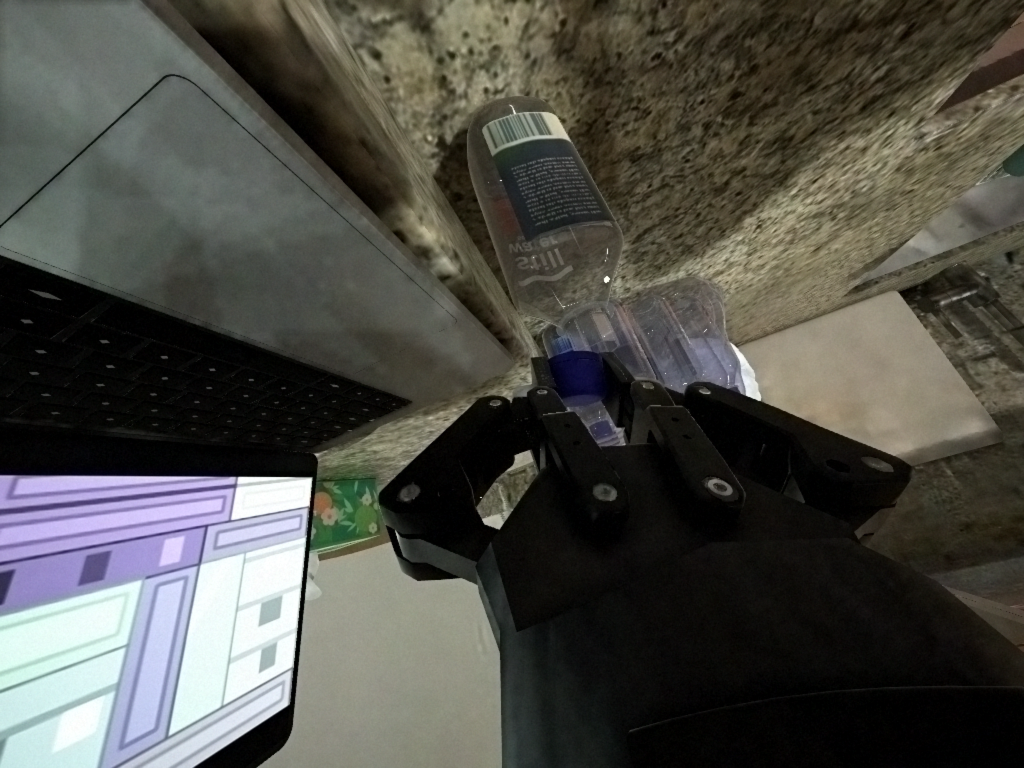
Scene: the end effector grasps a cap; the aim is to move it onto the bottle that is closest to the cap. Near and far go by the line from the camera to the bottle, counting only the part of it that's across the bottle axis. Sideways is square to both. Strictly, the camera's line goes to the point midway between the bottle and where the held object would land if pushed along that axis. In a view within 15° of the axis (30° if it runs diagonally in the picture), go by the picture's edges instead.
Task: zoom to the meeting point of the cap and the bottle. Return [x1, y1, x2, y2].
[440, 270, 630, 460]
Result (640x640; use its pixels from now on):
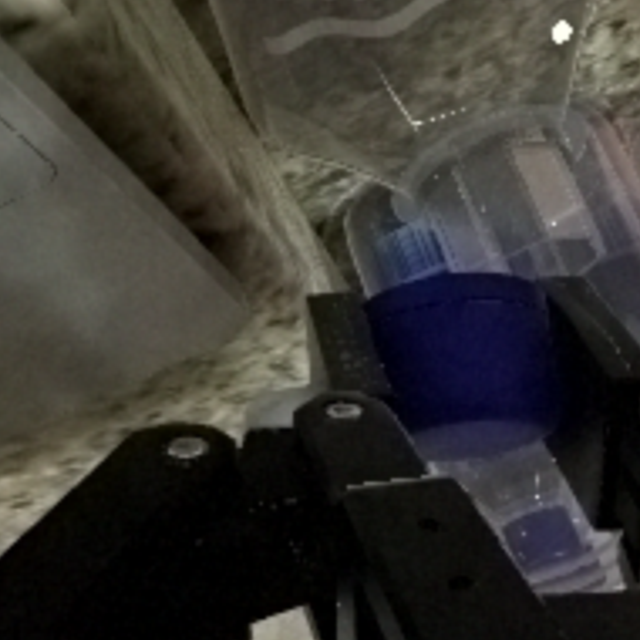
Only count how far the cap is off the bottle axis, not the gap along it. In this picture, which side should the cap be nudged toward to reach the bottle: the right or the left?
It should be nudged toward the right.
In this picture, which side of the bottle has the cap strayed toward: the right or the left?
It has strayed toward the left.
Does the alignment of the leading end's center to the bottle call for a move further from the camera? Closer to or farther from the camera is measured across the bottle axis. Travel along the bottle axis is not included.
Yes
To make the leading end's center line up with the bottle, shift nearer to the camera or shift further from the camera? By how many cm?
Further, 0.75 cm
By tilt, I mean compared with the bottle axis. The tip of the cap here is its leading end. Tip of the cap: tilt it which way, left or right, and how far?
12.7° to the left
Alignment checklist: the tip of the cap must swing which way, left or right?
left
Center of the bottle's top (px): (533, 273)
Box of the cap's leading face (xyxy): [349, 270, 545, 345]
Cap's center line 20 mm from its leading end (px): (463, 438)
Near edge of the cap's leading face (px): (427, 276)
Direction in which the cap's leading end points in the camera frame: [-0.06, -0.95, 0.32]
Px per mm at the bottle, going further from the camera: 2.4
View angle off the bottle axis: 68.2 deg
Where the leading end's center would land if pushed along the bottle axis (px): (439, 293)
